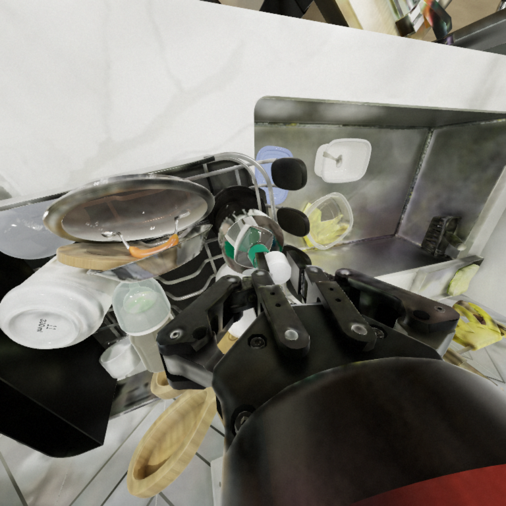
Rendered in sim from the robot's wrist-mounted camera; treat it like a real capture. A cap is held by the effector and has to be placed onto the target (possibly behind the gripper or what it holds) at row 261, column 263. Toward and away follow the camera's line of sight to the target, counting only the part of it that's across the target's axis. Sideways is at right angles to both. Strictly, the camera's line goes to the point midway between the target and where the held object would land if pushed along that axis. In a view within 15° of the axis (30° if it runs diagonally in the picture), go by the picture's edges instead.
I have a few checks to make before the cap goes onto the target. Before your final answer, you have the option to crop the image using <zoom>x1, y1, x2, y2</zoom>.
<zoom>230, 210, 330, 310</zoom>
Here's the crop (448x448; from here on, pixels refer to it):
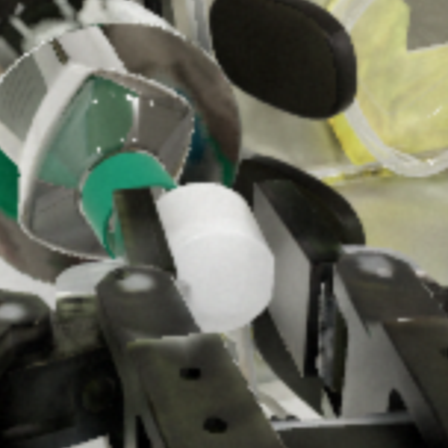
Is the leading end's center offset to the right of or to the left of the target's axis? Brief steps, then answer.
Leading end at (196, 234), target at (149, 227)
Gap along the axis ≈ 6.5 mm
Pushed straight on, it lands at (184, 219)
Its miss has a component of 33.0 px right
Scale that way ≈ 4.87 px/mm
Offset = 33.0 / 4.87 = 6.8 mm
So: right
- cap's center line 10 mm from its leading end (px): (207, 261)
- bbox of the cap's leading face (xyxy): [138, 182, 254, 282]
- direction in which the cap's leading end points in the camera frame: [-0.10, -0.47, 0.88]
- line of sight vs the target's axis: 35°
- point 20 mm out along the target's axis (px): (185, 278)
